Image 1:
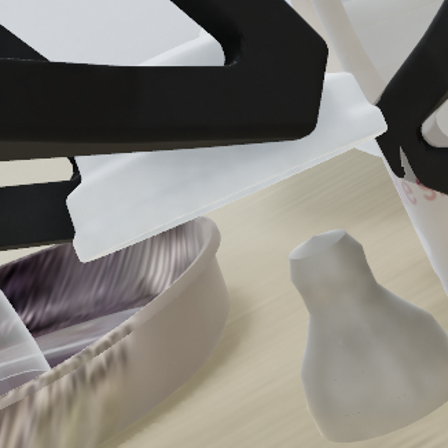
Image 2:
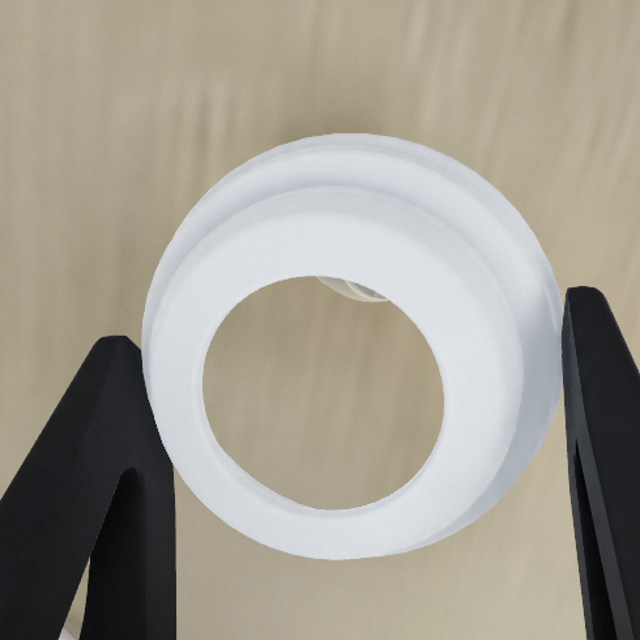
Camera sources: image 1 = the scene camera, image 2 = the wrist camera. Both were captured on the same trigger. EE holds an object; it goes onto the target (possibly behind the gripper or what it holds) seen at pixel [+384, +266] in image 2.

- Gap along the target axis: 11.3 mm
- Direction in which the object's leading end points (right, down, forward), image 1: [0.40, 0.92, -0.01]
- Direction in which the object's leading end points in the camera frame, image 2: [0.16, -0.28, 0.95]
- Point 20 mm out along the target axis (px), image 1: (260, 126)

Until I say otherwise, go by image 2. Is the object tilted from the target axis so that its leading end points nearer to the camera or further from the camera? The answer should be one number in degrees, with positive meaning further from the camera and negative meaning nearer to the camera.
10

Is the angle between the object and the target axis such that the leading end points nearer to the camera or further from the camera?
Further
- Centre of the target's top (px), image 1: (315, 240)

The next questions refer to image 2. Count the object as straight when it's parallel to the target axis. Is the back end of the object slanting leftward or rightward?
It slants leftward.
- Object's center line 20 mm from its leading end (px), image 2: (324, 392)
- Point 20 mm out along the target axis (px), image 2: (398, 315)

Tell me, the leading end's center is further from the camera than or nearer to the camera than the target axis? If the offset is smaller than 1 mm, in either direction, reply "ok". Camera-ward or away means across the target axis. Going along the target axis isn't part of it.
Further

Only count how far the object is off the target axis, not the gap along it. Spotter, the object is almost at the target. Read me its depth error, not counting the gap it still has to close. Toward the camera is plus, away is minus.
-6.2 mm
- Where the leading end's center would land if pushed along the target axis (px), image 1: (264, 262)
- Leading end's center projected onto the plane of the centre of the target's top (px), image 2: (350, 317)
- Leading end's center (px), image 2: (353, 347)
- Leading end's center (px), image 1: (233, 198)

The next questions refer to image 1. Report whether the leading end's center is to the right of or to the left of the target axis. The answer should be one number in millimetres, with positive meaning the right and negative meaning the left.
-8.5
